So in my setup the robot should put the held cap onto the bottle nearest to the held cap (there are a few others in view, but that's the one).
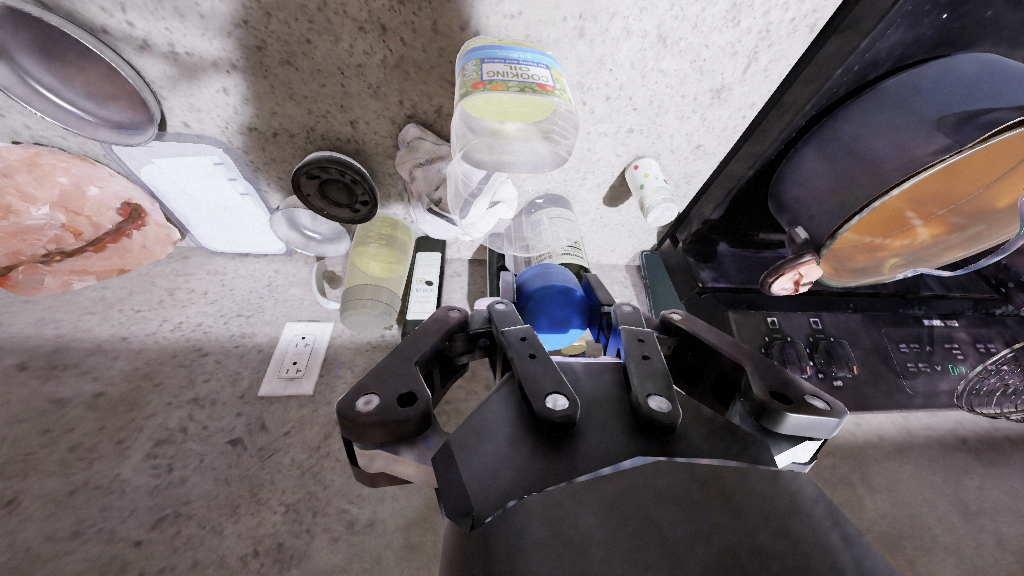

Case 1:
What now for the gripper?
Swing the held cap's back end 3° to the left and 26° further from the camera, pivoting on its leading end. Shift the held cap 3.9 mm to the left and 0.8 mm further from the camera. Then push it straight on.
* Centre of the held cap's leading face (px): (544, 294)
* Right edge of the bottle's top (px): (561, 256)
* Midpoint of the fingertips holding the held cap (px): (545, 288)
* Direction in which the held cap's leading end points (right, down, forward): [-0.04, -0.50, 0.87]
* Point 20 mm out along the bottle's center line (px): (536, 285)
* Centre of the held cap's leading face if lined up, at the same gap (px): (537, 295)
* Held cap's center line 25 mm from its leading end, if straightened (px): (549, 332)
